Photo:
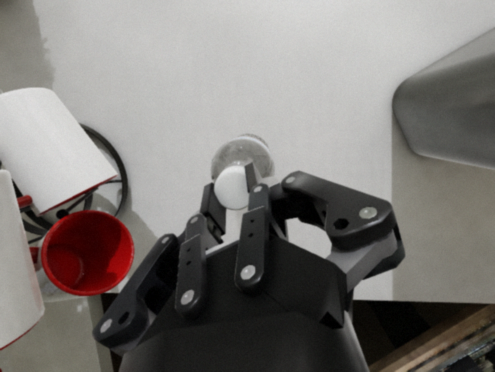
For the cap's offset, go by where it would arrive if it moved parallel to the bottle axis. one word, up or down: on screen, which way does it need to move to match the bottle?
down

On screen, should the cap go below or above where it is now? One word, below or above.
below

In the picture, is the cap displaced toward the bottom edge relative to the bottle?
No
